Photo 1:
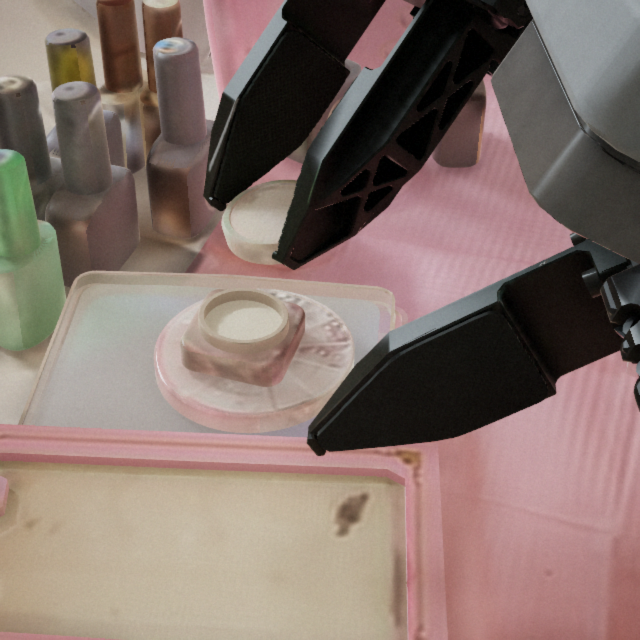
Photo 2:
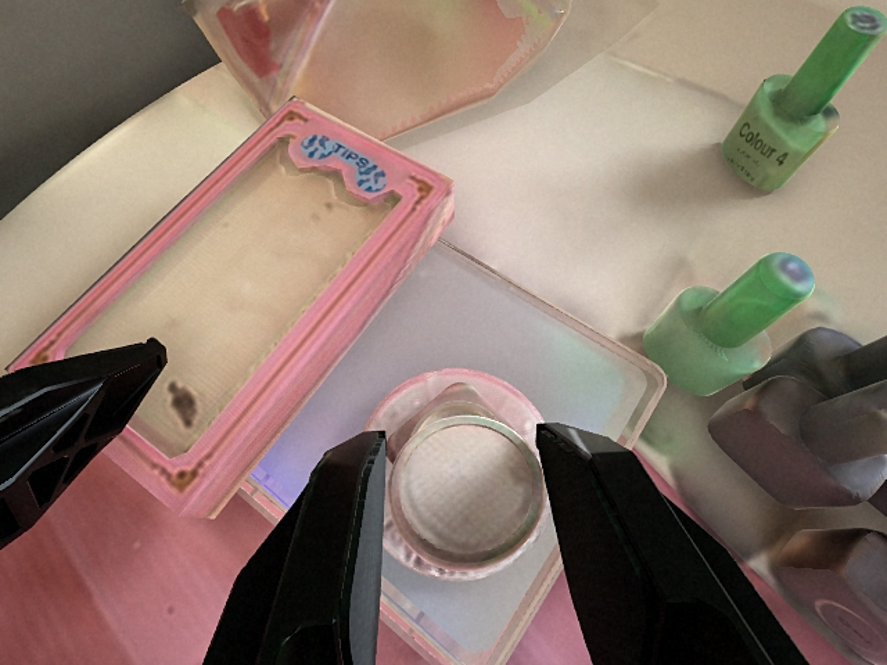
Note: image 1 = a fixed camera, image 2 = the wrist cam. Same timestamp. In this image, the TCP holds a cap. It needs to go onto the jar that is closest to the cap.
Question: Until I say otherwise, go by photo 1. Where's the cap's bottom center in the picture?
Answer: x=280, y=229
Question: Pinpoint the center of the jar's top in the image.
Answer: x=242, y=314
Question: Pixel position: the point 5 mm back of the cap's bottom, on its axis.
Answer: x=276, y=215
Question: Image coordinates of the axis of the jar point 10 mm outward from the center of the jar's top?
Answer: x=241, y=286
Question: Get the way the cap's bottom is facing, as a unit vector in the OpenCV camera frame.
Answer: [0.17, 0.73, 0.66]
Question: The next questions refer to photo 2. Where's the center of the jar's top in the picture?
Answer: x=457, y=446
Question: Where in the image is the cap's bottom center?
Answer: x=465, y=493
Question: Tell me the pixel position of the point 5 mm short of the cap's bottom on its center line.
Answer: x=466, y=486
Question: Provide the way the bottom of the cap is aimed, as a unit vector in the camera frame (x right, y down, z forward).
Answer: [-0.02, 0.54, 0.84]
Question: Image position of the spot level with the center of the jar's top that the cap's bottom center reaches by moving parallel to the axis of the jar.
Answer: x=464, y=501
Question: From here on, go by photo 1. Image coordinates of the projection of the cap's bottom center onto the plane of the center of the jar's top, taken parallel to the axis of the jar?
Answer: x=281, y=296
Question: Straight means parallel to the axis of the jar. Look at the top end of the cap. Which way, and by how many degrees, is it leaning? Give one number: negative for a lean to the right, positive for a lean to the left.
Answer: +11°
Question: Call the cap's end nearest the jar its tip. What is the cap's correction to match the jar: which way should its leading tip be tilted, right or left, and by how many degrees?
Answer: Left, 11 degrees
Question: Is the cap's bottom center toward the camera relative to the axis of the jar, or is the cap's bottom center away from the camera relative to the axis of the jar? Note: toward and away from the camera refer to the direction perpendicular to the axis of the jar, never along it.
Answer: Away
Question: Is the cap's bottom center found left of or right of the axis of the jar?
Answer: Right
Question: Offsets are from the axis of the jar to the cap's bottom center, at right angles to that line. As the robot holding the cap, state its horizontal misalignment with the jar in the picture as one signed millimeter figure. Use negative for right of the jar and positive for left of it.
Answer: -11.1 mm
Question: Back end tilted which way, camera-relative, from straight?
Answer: Toward the camera.
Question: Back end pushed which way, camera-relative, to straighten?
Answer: Away from the camera.
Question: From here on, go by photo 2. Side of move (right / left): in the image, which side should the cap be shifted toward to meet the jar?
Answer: Left
